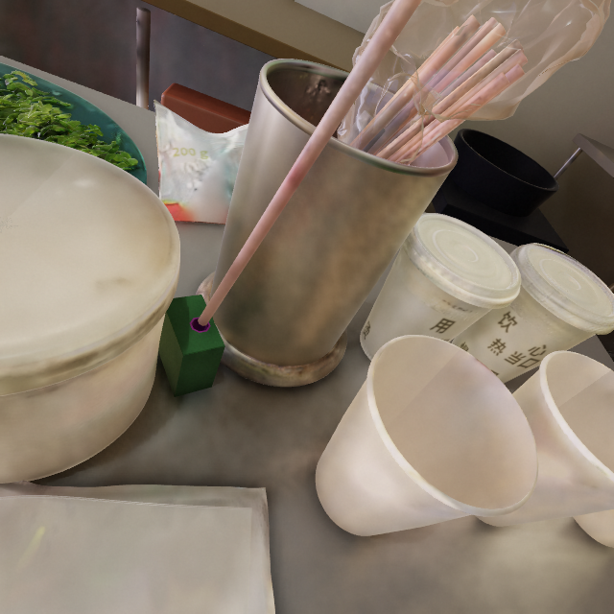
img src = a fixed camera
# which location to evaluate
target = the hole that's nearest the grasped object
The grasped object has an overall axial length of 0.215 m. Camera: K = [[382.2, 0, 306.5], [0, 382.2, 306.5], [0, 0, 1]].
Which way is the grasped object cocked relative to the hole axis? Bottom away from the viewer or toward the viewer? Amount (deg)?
8 deg away
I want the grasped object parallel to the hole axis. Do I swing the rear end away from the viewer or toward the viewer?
Away
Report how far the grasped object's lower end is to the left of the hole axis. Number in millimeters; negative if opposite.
-1.0
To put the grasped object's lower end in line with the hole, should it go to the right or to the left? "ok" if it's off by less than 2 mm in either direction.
ok
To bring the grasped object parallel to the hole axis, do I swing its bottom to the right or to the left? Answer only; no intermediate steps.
Right
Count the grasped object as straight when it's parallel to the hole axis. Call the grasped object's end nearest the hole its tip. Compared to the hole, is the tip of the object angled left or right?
Left.
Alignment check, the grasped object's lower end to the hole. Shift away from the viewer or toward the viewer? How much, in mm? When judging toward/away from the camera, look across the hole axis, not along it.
1.2 mm toward
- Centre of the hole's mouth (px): (200, 324)
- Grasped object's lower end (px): (202, 321)
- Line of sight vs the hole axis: 40 deg
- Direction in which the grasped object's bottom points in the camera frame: [-0.50, 0.50, 0.71]
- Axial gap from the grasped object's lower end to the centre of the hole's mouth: 1.5 mm
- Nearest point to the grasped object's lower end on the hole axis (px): (200, 322)
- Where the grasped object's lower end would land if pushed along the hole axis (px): (202, 323)
